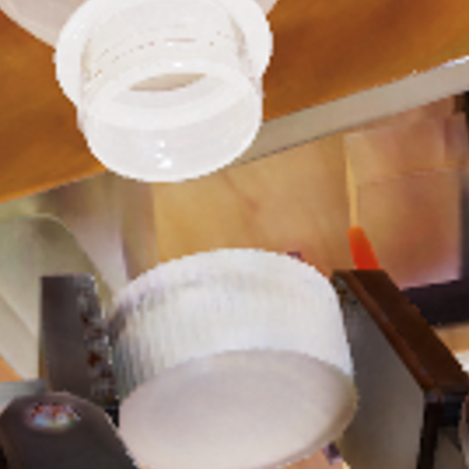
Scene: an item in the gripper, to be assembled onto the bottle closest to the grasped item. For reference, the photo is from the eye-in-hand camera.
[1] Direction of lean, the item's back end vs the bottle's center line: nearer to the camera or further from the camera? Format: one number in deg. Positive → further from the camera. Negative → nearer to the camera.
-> -4
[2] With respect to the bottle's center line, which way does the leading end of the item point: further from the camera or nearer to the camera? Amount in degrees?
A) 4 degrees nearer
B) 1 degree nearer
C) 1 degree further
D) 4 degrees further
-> D
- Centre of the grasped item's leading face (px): (217, 322)
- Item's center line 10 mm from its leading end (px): (229, 387)
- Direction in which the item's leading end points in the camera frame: [-0.05, -0.77, 0.64]
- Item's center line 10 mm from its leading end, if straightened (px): (227, 390)
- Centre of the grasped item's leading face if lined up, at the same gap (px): (201, 326)
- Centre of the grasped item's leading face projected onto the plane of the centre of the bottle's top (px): (187, 123)
